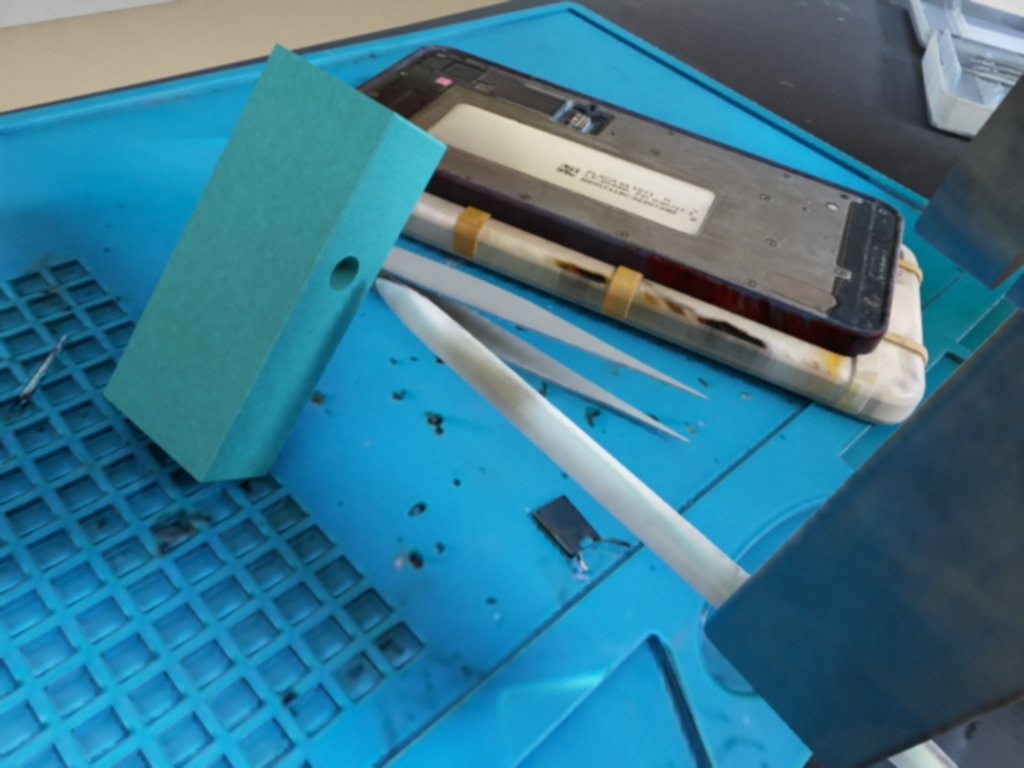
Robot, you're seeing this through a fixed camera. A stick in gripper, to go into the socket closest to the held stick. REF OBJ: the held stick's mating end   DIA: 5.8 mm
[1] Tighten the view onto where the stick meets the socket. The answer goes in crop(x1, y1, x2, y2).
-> crop(270, 190, 540, 460)
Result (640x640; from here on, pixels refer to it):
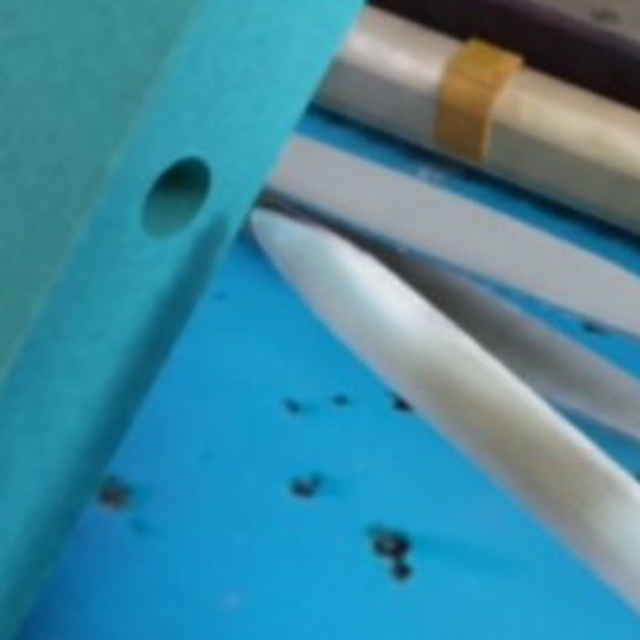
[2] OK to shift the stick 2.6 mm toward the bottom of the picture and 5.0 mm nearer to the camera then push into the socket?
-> Not yet. Tilt the stick's tail end 5.5° toward the top of the picture and 8.3° further from the camera, pivoting on its leading end. Then make that move, and guide it straight in.
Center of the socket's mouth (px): (176, 198)
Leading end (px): (260, 212)
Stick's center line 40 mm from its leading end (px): (633, 543)
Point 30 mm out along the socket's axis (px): (497, 423)
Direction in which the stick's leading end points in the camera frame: [-0.66, -0.58, 0.47]
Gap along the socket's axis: 3.2 mm
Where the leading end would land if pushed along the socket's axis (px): (229, 191)
